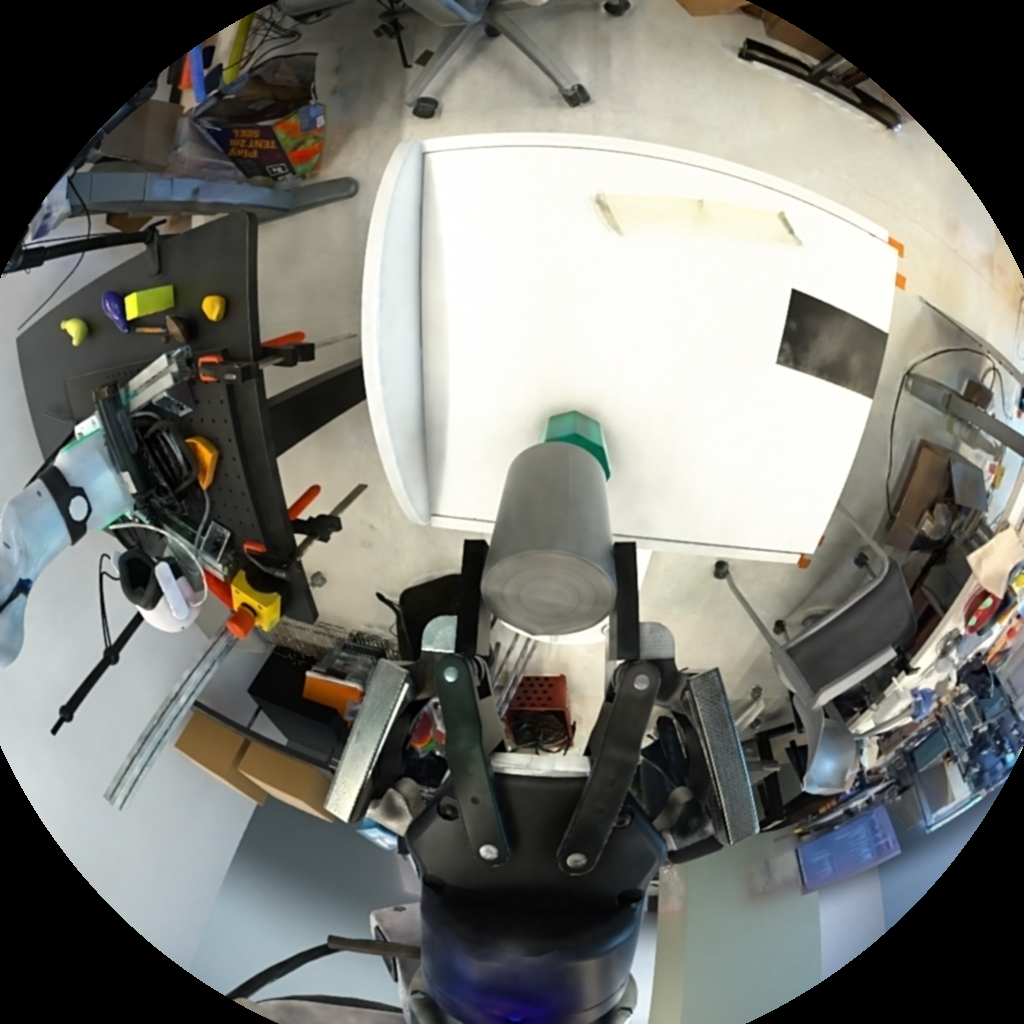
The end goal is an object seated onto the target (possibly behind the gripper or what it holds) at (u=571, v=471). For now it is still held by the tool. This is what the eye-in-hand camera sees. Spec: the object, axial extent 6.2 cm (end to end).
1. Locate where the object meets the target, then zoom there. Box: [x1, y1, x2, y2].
[390, 250, 740, 600]
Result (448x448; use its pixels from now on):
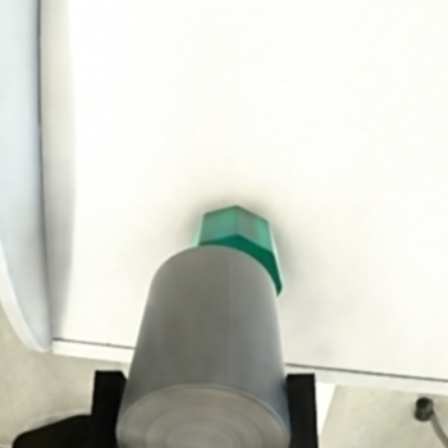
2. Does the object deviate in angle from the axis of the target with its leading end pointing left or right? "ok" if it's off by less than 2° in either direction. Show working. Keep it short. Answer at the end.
Leading end at [212, 299]
50 mm back along its center line: [205, 411]
If it were straight, that would be at [202, 392]
The difference has a component of 3.9 px right
At about 3.9 px/mm, that's 3.9 / 3.9 = 1.0 mm
Its tail end leans asin(1.0 / 50) = 1° that way, so its leading end points left
Final answer: ok
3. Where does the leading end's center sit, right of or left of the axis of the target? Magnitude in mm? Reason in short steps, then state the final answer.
Leading end at [212, 299], target at [231, 283]
Gap along the axis ≈ 30.9 mm
Pushed straight on, it lands at [216, 263]
Its miss has a component of 16.9 px left
Scale that way ≈ 2.53 px/mm
Offset = 16.9 / 2.53 = 6.7 mm
Final answer: Left, 6.7 mm
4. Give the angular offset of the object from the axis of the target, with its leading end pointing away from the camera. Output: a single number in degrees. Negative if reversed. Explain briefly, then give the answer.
If it were straight, the object would be seen about 28° from end-on
It's seen about 35° from end-on
Its tail end leans 35 - 28 = 7° farther from the camera, so its leading end points closer to the camera
Final answer: -7
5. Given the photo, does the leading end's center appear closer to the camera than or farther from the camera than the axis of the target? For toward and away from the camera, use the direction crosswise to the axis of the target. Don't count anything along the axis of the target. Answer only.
Closer
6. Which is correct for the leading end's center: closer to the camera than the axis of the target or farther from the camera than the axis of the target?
Closer
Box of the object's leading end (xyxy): [149, 243, 276, 348]
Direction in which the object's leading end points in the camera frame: [0.12, -0.64, 0.76]
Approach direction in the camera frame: [0.15, -0.52, 0.84]
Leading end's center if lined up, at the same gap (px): [230, 322]
